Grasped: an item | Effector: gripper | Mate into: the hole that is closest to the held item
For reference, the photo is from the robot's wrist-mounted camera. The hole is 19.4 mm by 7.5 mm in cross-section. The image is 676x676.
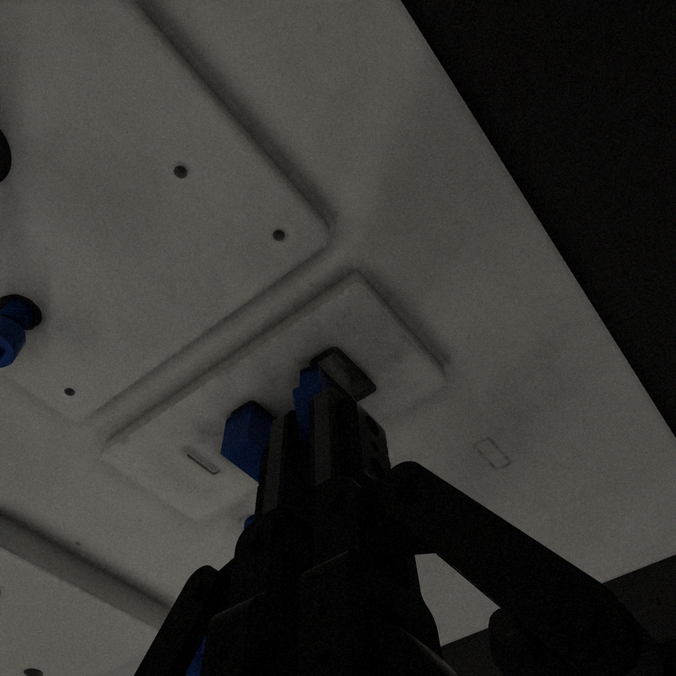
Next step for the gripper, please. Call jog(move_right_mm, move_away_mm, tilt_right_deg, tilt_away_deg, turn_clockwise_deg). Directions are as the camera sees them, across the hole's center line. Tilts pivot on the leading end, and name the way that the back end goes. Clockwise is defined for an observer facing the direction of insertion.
jog(7.7, -3.7, 0, 0, -14)

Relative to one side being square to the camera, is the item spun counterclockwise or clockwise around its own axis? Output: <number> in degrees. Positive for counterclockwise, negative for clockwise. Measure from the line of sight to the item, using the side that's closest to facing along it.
24
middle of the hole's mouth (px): (343, 376)
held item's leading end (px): (320, 386)
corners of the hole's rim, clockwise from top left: (316, 363), (334, 351), (370, 388), (352, 398)
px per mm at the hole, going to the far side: 2.4
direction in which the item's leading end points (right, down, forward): [-0.03, -0.59, 0.80]
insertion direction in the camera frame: [-0.03, -0.59, 0.81]
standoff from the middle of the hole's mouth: 0 mm
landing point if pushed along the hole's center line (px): (320, 385)
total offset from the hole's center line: 8 mm
